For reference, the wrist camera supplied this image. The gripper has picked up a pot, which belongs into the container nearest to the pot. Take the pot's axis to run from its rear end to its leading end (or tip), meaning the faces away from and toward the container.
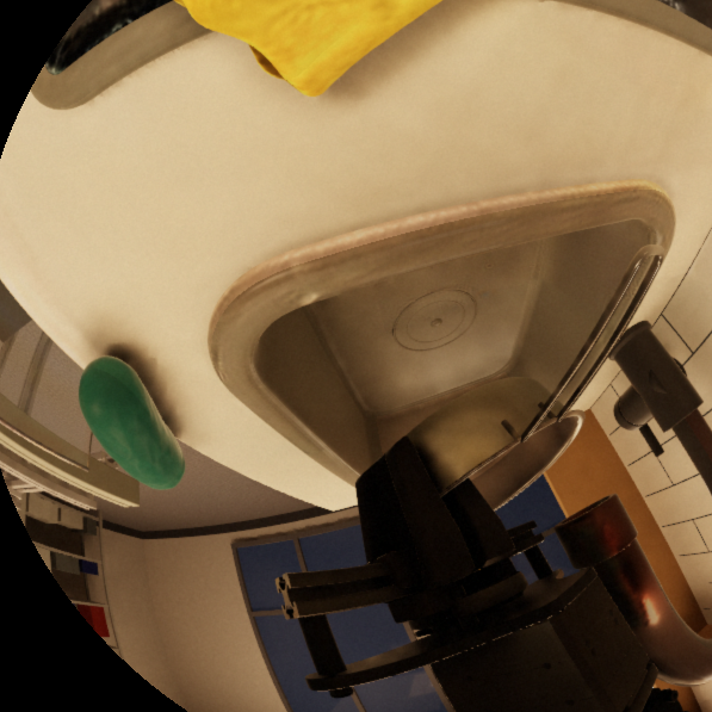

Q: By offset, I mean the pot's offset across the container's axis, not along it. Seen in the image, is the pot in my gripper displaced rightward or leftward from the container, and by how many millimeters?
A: Leftward, 14.9 mm
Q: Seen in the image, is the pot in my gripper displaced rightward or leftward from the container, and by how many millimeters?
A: Leftward, 14.9 mm
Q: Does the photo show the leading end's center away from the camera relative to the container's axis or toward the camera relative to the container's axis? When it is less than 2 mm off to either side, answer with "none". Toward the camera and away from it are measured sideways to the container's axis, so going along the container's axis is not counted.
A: Toward
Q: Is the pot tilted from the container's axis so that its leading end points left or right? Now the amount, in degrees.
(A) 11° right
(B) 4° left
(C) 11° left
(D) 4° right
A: C
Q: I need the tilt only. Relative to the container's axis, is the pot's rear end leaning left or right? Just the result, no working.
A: Right
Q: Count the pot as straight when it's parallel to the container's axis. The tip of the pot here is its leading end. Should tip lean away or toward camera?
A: toward
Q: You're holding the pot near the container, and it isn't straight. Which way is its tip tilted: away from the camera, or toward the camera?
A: away
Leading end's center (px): (461, 441)
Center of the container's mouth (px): (481, 413)
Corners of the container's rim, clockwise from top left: (210, 334), (680, 209), (553, 426), (380, 494)
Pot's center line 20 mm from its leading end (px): (486, 475)
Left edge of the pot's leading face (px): (385, 489)
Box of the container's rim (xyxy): [210, 209, 680, 494]
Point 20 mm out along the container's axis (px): (497, 445)
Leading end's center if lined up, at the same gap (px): (493, 438)
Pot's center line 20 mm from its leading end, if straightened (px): (478, 480)
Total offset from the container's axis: 24.7 mm
